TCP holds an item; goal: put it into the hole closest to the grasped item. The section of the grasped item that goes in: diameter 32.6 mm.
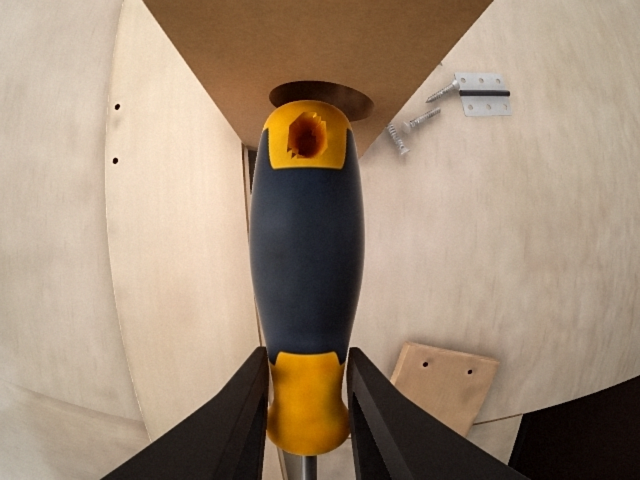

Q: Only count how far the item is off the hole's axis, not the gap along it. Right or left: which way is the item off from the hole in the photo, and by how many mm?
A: Left, 4.2 mm
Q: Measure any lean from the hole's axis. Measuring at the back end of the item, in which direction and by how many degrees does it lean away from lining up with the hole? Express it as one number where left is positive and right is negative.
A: -7°
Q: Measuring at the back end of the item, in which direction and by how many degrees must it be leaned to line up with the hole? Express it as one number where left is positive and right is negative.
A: +7°
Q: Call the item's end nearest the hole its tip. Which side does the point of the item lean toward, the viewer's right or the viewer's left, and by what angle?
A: The viewer's left, 7°
